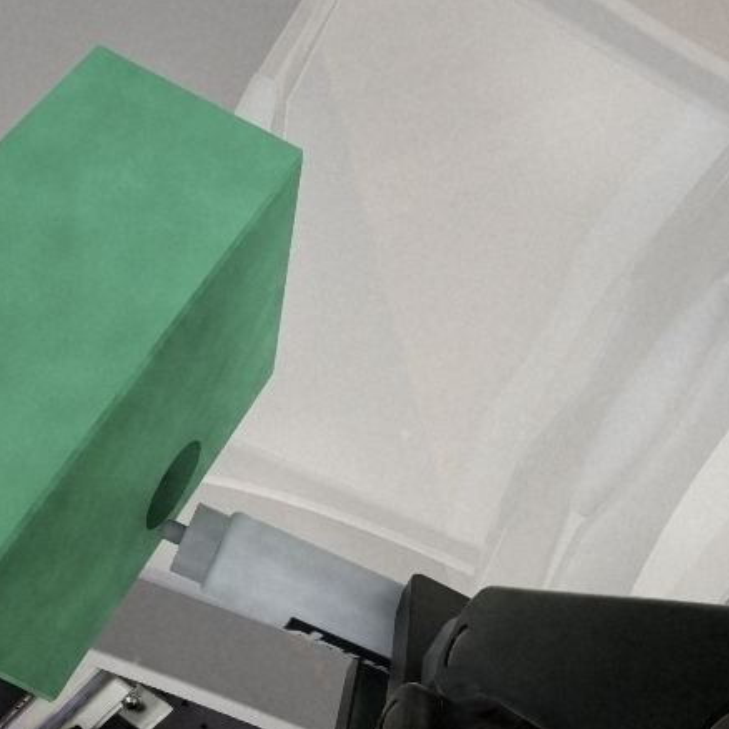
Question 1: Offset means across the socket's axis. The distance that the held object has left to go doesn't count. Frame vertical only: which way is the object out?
Toward the bottom
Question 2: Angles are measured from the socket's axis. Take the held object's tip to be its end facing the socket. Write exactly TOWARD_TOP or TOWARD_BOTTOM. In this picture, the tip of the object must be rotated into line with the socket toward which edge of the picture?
TOWARD_TOP
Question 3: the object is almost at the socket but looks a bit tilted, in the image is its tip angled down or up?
its tip is angled down.
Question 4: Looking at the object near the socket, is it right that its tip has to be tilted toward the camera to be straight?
No
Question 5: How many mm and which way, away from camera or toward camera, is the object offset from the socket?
8 mm toward the camera.
